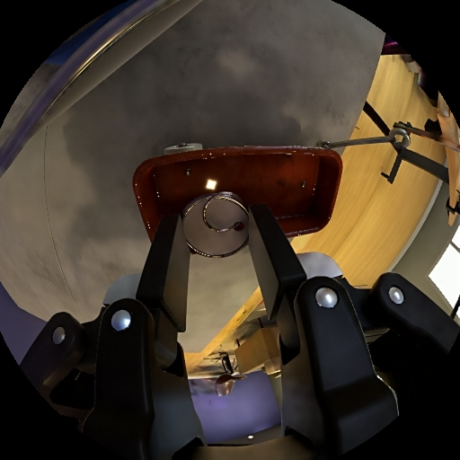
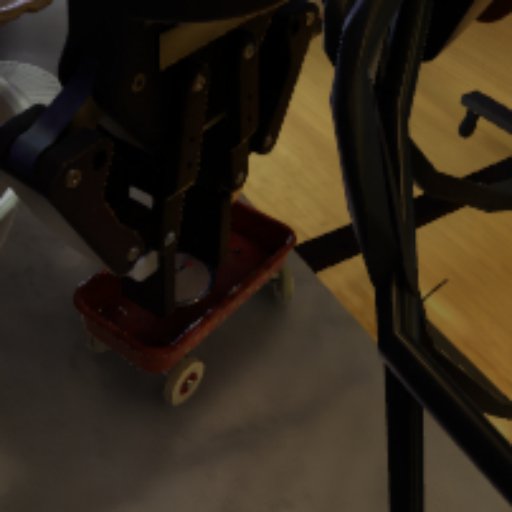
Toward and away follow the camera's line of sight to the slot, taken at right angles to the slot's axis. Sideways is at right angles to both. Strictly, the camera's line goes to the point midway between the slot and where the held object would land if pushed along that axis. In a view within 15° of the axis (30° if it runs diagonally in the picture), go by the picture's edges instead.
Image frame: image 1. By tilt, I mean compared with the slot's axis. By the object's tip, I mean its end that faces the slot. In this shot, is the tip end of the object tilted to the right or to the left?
It's tilted to the right.

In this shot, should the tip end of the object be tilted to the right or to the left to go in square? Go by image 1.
It should be tilted to the left.

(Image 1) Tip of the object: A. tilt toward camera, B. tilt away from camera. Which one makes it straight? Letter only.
A

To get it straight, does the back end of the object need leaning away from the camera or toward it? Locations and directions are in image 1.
Away from the camera

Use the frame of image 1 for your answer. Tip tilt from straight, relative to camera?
3° away from the camera.

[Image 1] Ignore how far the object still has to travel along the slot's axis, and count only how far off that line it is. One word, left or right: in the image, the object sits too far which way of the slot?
left

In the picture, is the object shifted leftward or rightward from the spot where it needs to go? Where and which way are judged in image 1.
It's shifted leftward.
